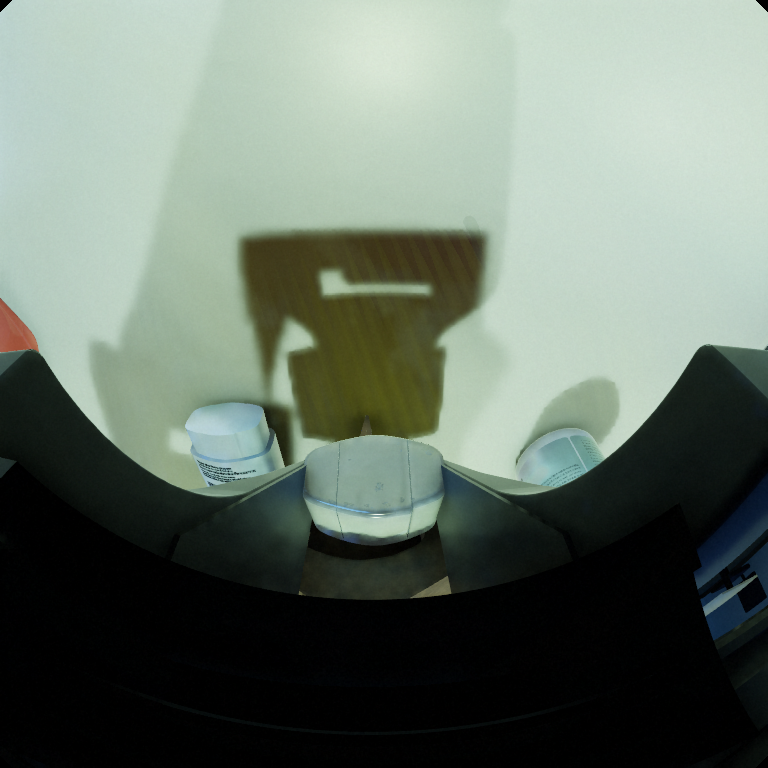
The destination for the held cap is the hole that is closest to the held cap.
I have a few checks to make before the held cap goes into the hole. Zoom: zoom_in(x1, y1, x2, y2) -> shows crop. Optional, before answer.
zoom_in(210, 350, 490, 630)
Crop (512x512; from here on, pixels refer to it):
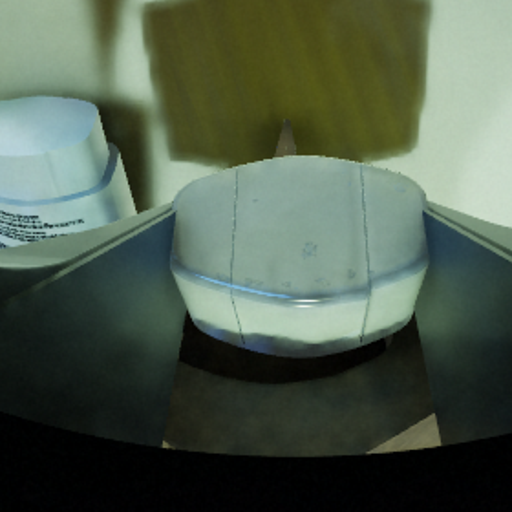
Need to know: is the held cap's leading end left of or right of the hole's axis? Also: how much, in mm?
right, 5.5 mm
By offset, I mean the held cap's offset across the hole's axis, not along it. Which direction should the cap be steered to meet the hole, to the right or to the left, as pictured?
It should be steered to the left.
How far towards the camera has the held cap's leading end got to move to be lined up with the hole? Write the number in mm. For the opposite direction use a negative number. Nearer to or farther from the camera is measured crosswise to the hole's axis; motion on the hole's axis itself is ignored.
+3.5
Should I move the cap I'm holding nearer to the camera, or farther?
I should move it nearer.
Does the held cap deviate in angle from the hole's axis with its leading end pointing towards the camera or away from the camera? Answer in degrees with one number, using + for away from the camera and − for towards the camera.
+13
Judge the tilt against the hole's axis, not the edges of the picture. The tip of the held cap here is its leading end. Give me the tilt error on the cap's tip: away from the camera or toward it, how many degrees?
Away from the camera, 13°
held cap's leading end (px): (301, 287)
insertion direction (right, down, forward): [0.02, 0.83, 0.55]
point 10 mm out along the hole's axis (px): (273, 288)
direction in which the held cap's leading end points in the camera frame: [0.00, 0.69, 0.73]
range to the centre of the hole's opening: 14.0 cm
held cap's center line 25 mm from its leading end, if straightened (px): (295, 201)
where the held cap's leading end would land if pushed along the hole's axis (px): (302, 301)
